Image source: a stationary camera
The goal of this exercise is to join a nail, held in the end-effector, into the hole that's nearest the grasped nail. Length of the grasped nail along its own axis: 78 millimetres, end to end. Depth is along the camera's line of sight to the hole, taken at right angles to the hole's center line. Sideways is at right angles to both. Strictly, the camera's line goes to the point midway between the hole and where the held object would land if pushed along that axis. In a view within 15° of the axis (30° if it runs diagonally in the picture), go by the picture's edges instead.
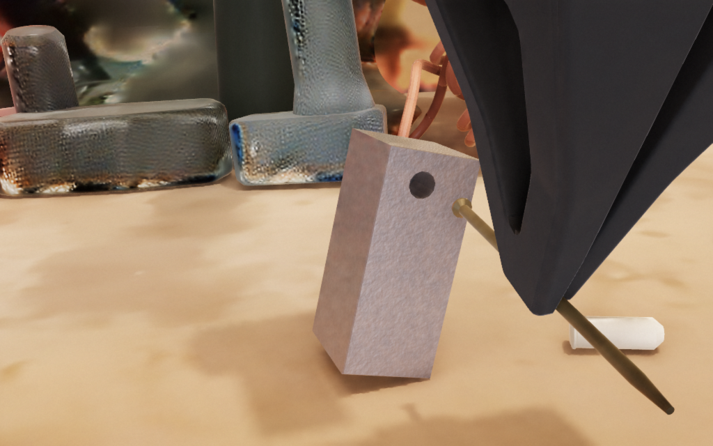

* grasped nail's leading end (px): (460, 206)
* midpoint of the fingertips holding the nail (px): (536, 288)
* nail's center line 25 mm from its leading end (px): (506, 251)
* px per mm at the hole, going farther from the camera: 3.5
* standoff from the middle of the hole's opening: 22 mm
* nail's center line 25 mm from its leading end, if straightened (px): (515, 236)
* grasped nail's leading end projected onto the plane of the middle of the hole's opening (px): (422, 186)
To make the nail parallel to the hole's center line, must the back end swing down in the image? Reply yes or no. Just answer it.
no
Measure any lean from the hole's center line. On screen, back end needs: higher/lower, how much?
Higher, 8.1°
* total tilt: 8.1°
